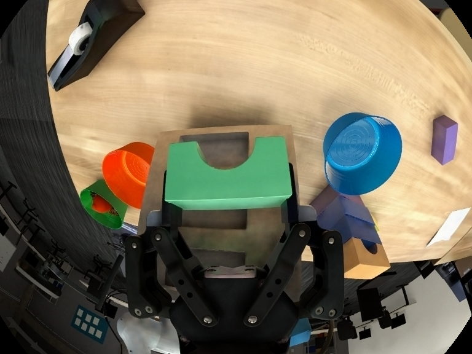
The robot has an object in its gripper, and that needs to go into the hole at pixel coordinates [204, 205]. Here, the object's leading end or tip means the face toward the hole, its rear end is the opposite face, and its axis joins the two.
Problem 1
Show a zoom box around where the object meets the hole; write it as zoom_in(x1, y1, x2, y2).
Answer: zoom_in(100, 80, 320, 300)
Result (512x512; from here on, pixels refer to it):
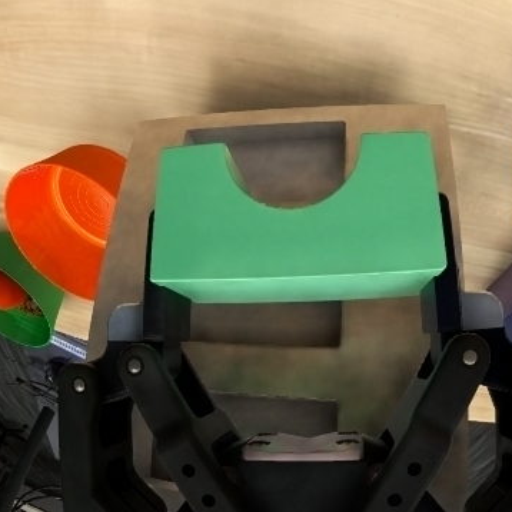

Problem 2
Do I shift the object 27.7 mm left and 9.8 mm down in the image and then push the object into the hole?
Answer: No. Tilt the object's rear end 3° left and 6° up in the image, pivoting on its leading end. Turn it 4° clockwise, as seen from its rear end. Then make that move, and push it straight in.

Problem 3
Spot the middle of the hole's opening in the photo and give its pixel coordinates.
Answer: (241, 292)

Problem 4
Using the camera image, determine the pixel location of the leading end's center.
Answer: (304, 244)

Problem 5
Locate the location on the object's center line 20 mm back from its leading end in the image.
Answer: (298, 225)

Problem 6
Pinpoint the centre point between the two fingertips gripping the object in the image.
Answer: (297, 185)

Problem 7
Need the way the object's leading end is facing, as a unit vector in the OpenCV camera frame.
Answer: [0.08, 0.31, 0.95]

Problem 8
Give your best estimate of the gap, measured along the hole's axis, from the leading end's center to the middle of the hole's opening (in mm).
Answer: 22.3

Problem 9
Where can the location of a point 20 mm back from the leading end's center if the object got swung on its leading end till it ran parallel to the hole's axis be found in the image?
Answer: (294, 218)

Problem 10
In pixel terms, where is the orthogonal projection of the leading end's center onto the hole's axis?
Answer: (223, 274)

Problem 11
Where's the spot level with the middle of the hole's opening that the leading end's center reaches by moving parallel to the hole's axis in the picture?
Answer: (313, 265)

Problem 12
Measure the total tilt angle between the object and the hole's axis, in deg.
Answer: 6
